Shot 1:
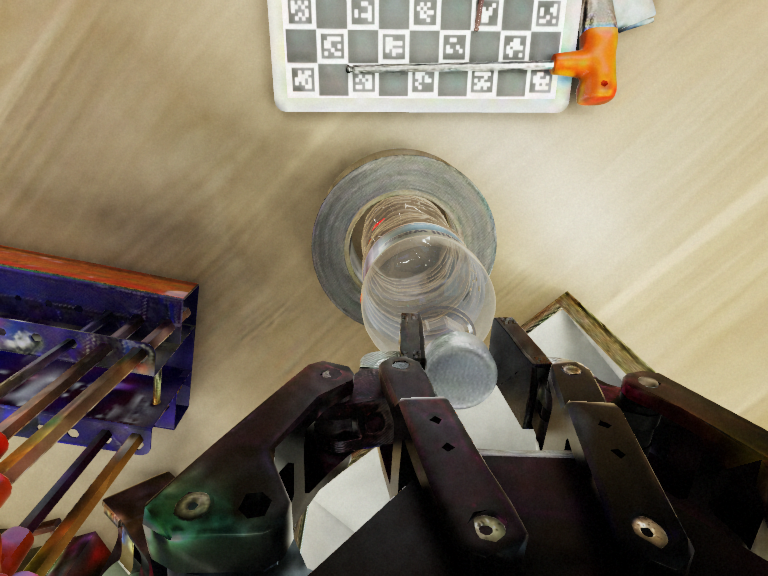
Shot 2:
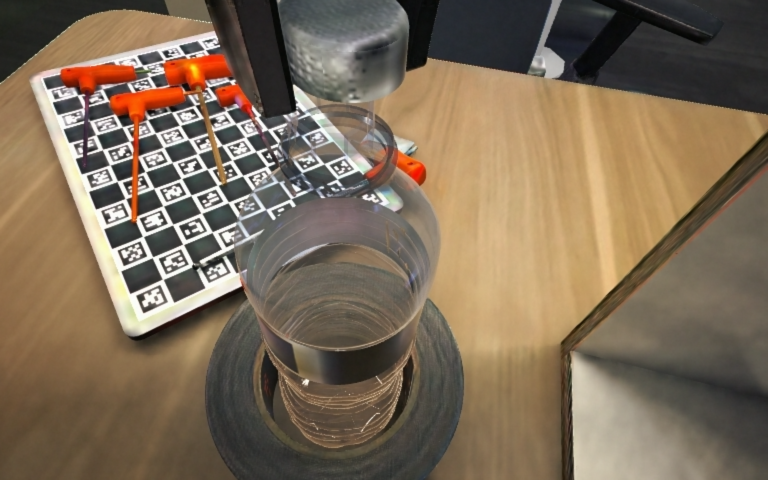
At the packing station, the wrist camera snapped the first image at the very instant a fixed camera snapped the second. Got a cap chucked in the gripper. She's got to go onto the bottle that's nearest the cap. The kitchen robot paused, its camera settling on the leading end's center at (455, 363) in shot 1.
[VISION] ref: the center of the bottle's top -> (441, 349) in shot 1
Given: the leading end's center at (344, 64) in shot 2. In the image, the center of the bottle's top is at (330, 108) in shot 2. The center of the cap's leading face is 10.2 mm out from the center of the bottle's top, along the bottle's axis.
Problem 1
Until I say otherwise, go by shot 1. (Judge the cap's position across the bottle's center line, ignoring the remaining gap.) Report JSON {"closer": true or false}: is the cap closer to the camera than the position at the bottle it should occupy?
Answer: {"closer": false}
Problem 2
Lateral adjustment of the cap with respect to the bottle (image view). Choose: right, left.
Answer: Left
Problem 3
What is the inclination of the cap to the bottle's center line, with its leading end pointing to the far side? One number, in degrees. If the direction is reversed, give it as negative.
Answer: -1.4
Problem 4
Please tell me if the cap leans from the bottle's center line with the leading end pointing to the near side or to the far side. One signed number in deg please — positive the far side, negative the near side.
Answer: -1.4
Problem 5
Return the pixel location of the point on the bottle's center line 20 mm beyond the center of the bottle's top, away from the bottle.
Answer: (450, 377)
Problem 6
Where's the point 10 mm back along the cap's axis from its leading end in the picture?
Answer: (460, 379)
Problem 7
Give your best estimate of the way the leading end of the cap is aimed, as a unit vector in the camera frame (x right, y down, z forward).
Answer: [-0.03, -0.38, 0.93]
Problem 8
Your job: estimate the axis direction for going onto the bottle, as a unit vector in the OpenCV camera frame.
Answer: [-0.03, -0.35, 0.93]
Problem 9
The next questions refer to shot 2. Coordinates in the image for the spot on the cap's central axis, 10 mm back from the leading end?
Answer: (345, 17)
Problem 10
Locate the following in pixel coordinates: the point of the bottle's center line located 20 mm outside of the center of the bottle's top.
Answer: (327, 21)
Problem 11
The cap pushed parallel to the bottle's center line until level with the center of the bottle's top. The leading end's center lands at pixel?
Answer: (345, 104)
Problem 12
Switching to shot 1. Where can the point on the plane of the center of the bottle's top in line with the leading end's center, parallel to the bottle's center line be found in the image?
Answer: (451, 350)
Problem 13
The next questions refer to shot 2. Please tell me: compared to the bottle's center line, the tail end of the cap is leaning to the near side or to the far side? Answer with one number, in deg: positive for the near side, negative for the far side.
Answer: 0.9
